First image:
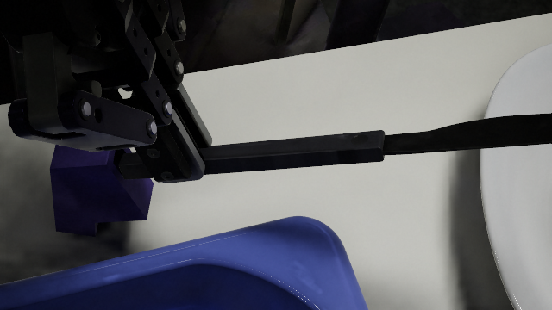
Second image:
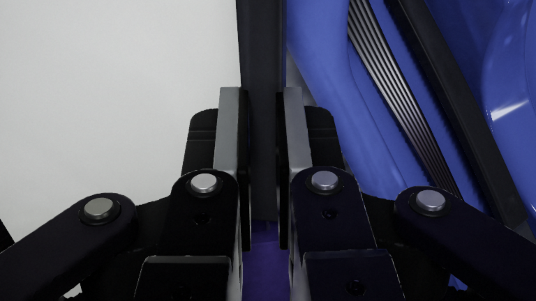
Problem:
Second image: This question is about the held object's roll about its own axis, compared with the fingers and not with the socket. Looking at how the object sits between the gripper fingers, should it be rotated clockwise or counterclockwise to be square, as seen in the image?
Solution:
Counterclockwise
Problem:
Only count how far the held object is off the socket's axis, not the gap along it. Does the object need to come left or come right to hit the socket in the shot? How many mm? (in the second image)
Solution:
Left, 5.1 mm
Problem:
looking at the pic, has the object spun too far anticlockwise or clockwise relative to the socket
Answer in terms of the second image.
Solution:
clockwise
